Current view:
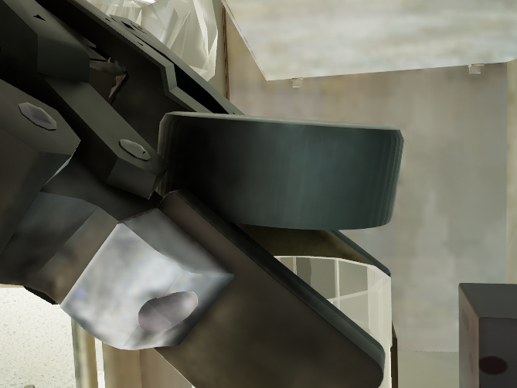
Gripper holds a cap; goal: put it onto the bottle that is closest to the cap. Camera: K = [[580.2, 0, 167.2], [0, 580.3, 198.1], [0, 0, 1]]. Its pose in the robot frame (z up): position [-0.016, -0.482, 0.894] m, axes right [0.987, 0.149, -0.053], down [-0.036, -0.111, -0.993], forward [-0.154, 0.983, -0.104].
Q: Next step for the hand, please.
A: Swing the cap's back end 7.5 degrees left and 2.3 degrees away from the camera, pivoting on its bottom. Move the cap 2.4 mm right. Then slide it straight on.

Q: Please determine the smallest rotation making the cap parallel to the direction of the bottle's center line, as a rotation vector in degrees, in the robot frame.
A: [-3, -7, 0]

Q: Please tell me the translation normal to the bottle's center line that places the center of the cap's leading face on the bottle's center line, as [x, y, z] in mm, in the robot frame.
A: [2.4, 0.3, 0.0]

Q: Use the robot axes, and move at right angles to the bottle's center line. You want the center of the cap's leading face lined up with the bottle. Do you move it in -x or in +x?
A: +x
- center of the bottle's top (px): (285,275)
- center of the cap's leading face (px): (269,205)
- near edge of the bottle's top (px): (287,303)
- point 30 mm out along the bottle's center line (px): (279,107)
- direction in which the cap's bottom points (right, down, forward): [-0.07, 0.98, 0.17]
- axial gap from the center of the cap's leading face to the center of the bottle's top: 12.9 mm
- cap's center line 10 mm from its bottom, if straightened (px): (267,149)
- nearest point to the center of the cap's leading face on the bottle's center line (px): (282,204)
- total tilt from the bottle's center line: 7.9 degrees
